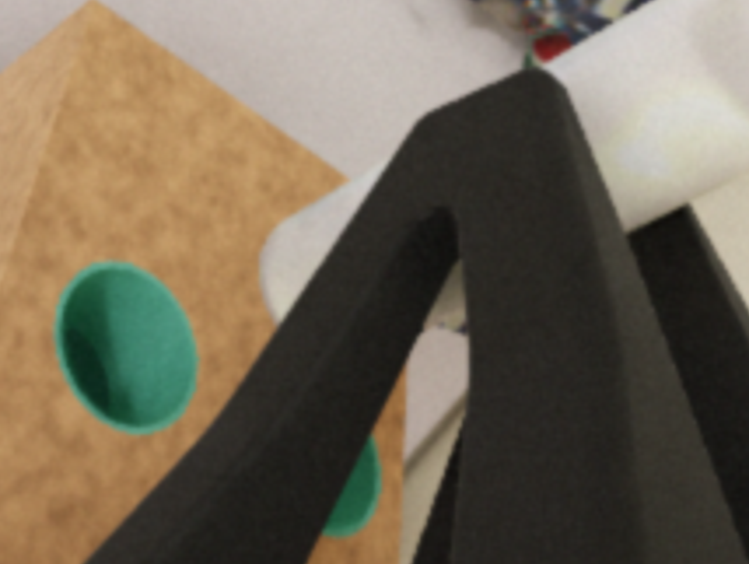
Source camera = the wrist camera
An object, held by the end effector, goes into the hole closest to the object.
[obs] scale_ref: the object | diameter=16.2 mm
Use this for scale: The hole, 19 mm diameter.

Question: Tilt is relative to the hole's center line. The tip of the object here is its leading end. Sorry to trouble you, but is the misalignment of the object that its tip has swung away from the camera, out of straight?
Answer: No
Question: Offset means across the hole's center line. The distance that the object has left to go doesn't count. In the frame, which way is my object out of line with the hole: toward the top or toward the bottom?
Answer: bottom
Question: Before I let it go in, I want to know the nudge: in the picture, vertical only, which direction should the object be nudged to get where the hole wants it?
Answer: Up
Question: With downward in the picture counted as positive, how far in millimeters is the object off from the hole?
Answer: +4.5 mm
